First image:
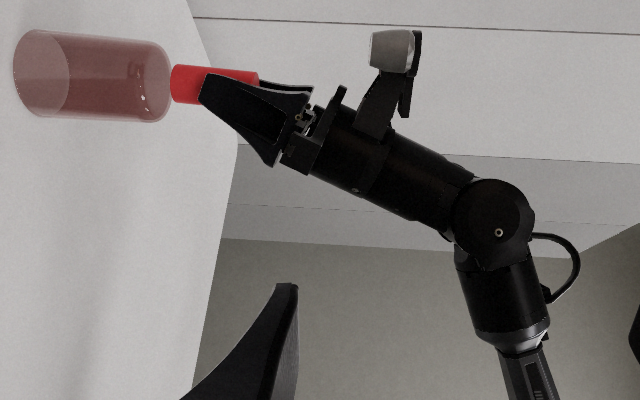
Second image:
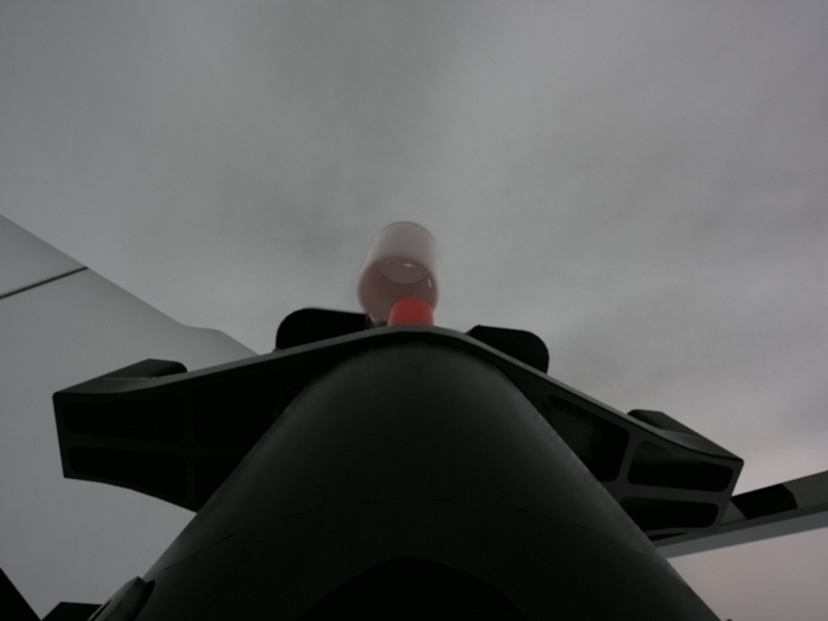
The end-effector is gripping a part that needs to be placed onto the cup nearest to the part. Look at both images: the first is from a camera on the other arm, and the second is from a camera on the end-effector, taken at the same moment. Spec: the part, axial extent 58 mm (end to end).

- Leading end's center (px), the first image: (176, 83)
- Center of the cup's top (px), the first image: (160, 83)
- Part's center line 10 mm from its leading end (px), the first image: (190, 84)
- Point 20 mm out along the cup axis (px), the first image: (185, 85)
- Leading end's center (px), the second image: (412, 316)
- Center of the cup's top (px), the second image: (397, 298)
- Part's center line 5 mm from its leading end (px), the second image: (411, 320)
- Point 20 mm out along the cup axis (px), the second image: (394, 313)
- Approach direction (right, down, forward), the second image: [0.03, -0.51, 0.86]
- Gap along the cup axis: 18 mm
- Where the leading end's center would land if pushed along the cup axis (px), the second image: (412, 303)
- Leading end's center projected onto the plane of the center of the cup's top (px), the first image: (153, 81)

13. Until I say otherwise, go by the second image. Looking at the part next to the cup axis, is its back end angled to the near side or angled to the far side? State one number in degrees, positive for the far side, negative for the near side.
-1

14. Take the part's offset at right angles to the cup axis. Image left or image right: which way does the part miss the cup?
Image right

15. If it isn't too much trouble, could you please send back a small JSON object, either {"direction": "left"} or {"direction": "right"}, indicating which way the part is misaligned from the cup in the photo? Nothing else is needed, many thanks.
{"direction": "right"}

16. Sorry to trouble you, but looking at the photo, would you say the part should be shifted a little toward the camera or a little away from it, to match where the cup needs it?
toward

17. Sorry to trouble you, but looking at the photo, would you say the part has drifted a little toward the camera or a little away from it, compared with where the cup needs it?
away
